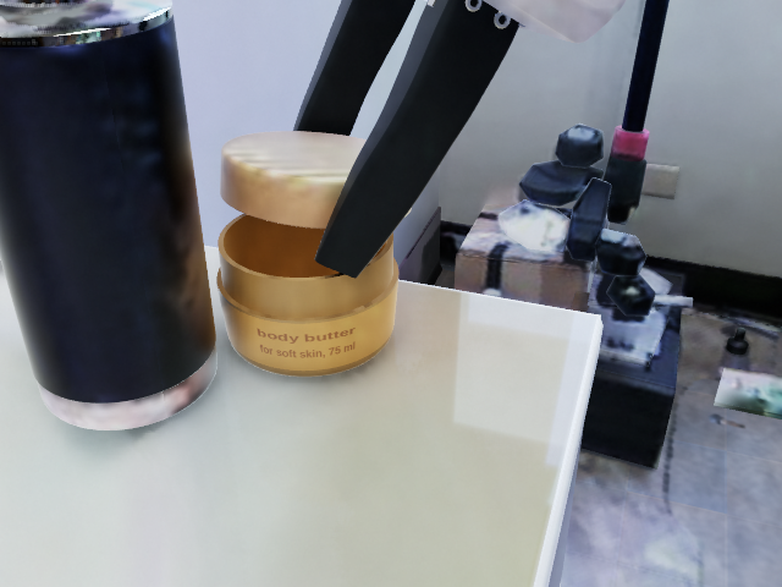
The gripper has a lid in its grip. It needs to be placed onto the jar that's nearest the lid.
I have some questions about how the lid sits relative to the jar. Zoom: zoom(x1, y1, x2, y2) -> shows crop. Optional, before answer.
zoom(140, 30, 470, 360)
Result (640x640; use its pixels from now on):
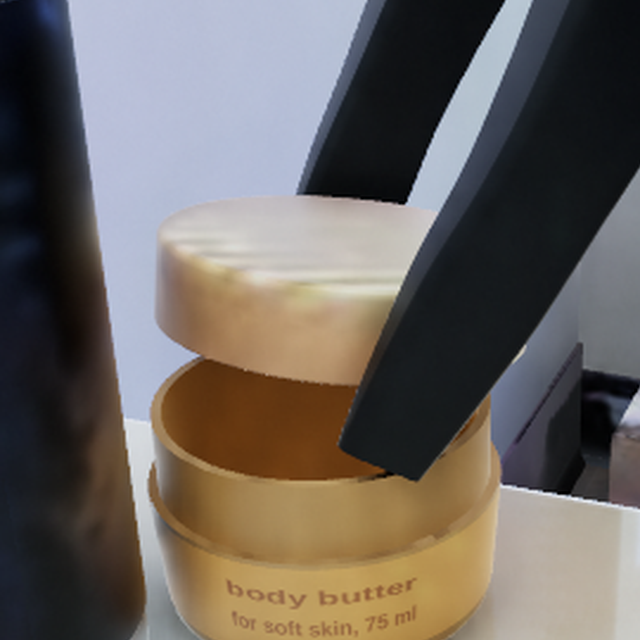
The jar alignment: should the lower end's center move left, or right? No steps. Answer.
left
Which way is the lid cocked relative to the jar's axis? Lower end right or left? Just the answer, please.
left
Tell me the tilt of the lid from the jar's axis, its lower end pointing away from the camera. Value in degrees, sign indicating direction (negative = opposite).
-8
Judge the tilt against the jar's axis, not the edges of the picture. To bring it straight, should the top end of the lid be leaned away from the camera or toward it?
Lean it 8 degrees toward the camera.
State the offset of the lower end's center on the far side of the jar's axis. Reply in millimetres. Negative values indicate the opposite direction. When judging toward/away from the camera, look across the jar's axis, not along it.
+11
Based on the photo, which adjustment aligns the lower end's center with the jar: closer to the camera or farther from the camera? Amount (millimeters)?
11 mm closer
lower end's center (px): (342, 325)
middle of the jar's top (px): (321, 399)
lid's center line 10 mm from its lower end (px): (345, 275)
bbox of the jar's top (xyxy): [150, 327, 490, 486]
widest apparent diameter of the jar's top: 341 px
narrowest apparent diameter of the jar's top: 158 px
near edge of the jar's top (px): (325, 486)
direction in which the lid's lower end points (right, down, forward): [-0.11, 0.92, 0.39]
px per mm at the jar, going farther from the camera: 2.4
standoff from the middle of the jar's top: 10 mm
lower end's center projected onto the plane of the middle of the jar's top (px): (344, 373)
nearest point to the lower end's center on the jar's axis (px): (318, 350)
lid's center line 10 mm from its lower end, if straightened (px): (339, 278)
